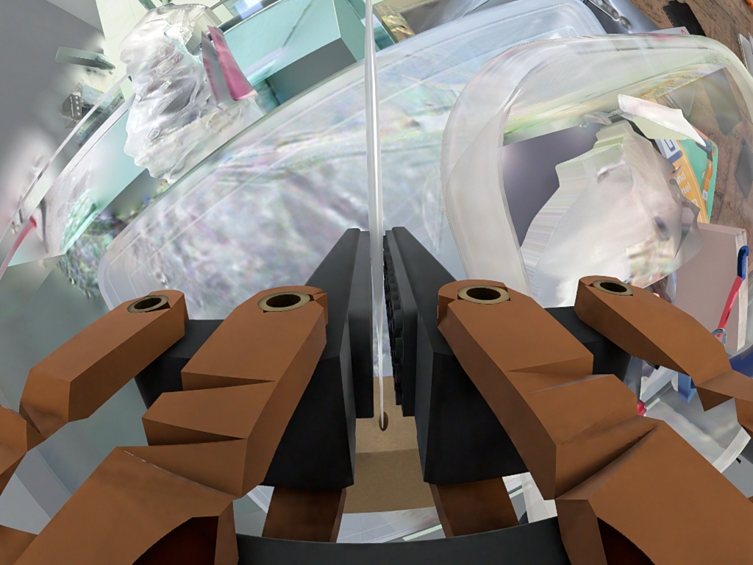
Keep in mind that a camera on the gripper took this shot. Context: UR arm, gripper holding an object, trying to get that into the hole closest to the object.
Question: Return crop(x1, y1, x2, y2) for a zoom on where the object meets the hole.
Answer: crop(330, 350, 440, 460)
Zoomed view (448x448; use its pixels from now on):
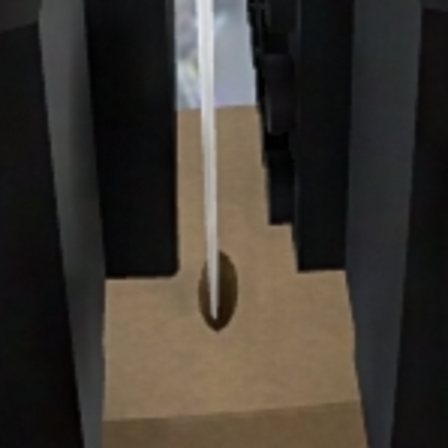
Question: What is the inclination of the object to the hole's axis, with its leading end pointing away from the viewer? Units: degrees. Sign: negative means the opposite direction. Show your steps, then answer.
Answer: If it were straight, the object would be seen about 42° from end-on
It's seen about 60° from end-on
Its back end leans 60 - 42 = 18° away from the viewer, so its leading end points toward the viewer
Answer: -18
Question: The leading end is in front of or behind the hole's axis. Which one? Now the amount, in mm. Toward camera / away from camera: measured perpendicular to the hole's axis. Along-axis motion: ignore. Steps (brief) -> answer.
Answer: Leading end at (214, 311), hole at (218, 290)
Gap along the axis ≈ 0.5 mm
Pushed straight in, it lands at (214, 315)
Its miss has a component of 24.4 px toward the viewer
Scale that way ≈ 8.49 px/mm
Offset = 24.4 / 8.49 = 2.9 mm
Answer: in front, 2.9 mm
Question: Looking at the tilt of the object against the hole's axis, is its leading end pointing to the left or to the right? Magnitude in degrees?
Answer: left, 2 degrees
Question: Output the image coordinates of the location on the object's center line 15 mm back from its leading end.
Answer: (209, 153)
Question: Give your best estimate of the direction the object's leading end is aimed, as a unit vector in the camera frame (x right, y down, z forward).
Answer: [0.03, 0.99, 0.11]
